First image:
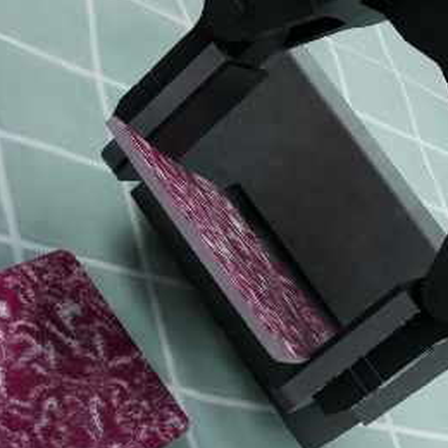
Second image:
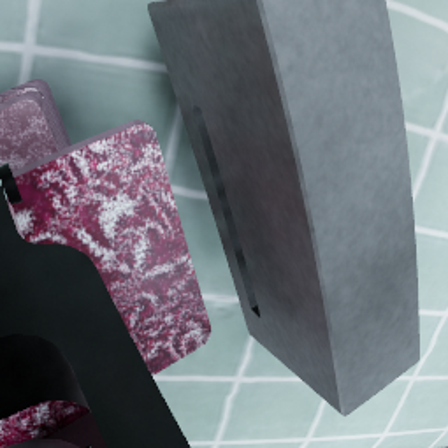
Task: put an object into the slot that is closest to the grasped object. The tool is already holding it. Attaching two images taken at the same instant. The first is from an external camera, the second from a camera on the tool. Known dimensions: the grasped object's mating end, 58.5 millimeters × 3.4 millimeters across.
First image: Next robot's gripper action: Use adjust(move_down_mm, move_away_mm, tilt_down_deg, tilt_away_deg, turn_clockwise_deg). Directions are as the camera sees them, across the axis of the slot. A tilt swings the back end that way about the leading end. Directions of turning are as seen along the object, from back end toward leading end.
adjust(2.4, -0.3, 8, 8, 3)
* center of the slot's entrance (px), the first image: (294, 275)
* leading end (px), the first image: (278, 270)
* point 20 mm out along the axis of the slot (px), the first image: (273, 282)
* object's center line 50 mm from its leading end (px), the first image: (234, 252)
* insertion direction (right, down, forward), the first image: [0.32, -0.11, 0.94]
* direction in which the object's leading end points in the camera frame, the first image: [0.24, 0.05, 0.97]
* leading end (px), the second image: (184, 235)
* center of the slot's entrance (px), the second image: (229, 220)
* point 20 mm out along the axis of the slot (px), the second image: (157, 258)
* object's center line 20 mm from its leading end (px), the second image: (111, 274)
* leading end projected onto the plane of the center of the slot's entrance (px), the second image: (227, 212)
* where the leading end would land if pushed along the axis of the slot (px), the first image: (290, 266)

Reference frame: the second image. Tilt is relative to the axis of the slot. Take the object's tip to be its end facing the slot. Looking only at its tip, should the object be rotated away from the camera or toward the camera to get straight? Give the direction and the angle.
Toward the camera, 11°

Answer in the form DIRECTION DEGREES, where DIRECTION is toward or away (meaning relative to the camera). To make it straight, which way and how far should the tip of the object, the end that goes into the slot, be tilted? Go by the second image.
toward 11
